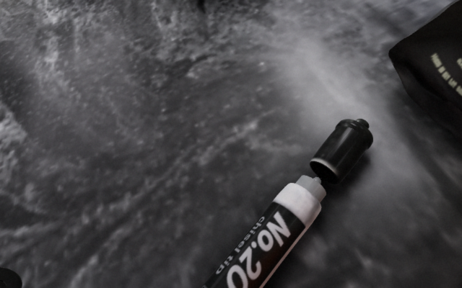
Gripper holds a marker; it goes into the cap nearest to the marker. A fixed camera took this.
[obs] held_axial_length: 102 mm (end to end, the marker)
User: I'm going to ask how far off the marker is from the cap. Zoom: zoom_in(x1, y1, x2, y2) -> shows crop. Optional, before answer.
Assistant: zoom_in(250, 130, 380, 260)
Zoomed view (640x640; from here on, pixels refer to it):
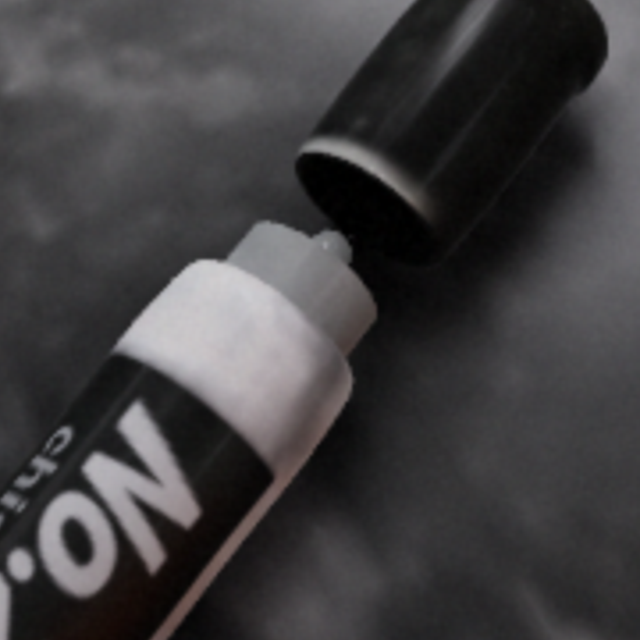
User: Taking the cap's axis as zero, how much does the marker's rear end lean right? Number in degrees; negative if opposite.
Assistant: 0
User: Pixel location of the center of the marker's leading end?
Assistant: (341, 236)
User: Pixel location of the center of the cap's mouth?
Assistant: (365, 210)
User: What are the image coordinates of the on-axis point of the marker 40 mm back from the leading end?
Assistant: (46, 607)
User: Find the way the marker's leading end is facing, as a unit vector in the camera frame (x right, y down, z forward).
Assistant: [0.66, -0.69, 0.30]
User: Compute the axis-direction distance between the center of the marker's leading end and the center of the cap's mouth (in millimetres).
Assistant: 4.0 mm
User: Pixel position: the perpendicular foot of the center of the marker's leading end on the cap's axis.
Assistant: (339, 244)
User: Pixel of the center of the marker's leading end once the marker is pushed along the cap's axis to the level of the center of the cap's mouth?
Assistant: (368, 202)
